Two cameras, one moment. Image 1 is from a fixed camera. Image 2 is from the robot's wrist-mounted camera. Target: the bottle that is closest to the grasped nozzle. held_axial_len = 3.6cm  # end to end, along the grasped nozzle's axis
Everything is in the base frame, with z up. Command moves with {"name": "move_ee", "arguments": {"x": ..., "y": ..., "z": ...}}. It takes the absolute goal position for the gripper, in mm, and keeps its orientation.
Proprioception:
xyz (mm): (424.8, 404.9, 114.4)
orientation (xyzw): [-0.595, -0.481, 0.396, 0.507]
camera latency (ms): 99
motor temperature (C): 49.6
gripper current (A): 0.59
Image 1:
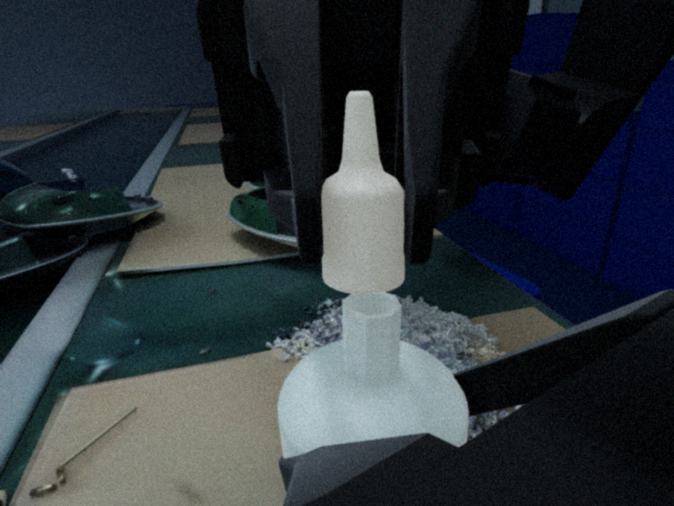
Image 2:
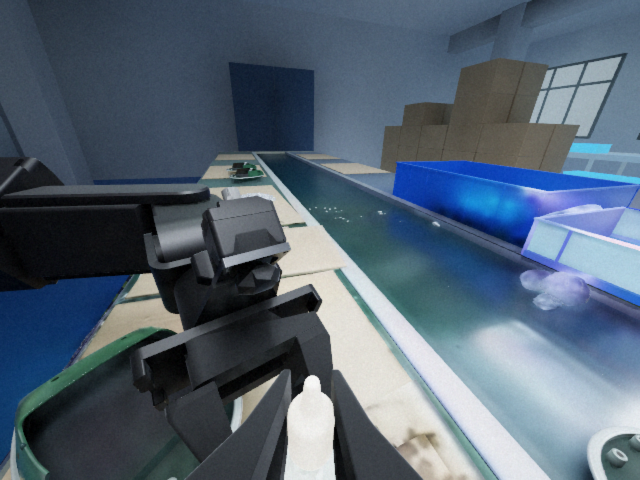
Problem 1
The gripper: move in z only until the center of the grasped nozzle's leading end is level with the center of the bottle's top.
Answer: {"name": "move_ee", "arguments": {"x": 424.8, "y": 404.9, "z": 106.9}}

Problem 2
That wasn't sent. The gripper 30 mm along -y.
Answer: {"name": "move_ee", "arguments": {"x": 424.8, "y": 374.9, "z": 114.4}}
